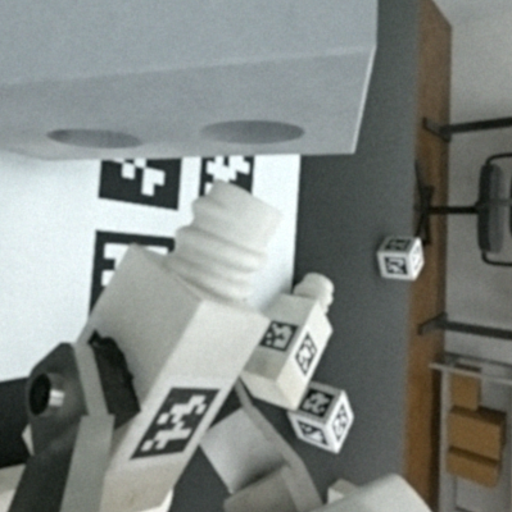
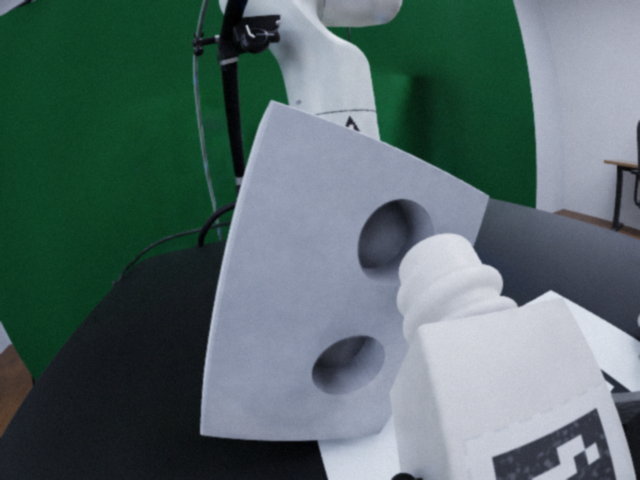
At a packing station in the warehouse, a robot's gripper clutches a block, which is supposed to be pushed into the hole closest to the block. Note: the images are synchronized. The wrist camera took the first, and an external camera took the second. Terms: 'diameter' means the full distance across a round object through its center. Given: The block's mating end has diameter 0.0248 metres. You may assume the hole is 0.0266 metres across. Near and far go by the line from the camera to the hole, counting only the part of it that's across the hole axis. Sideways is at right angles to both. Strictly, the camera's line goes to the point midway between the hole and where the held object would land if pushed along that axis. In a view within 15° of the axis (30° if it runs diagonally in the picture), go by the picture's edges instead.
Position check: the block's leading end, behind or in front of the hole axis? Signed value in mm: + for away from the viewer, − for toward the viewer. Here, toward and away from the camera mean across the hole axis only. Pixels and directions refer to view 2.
1.7

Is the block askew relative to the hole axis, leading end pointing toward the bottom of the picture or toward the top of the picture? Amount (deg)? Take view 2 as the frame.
Up, 28°

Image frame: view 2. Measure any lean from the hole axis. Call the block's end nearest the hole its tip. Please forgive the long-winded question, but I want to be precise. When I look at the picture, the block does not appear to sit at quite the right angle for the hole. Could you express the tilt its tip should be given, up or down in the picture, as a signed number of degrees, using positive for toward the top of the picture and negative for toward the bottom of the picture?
-28°
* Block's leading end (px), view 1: [250, 196]
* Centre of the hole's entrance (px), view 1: [251, 133]
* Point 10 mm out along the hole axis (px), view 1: [250, 173]
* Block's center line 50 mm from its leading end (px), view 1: [155, 362]
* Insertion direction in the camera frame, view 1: [0.03, -1.00, 0.00]
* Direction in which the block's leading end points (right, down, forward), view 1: [0.49, -0.87, -0.05]
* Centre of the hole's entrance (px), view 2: [398, 244]
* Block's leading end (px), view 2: [436, 263]
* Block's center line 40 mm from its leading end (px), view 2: [492, 421]
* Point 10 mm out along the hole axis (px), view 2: [418, 254]
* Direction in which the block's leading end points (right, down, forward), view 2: [-0.03, -0.65, 0.76]
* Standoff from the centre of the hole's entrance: 15.8 mm
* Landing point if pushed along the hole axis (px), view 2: [403, 246]
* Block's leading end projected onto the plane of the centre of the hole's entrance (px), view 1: [251, 135]

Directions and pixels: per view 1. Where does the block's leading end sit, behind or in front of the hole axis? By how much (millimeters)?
Behind, 1.7 mm

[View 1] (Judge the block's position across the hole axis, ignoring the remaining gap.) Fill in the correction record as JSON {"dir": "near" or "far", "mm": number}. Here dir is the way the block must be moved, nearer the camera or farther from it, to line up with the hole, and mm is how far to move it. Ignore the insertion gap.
{"dir": "near", "mm": 1.7}
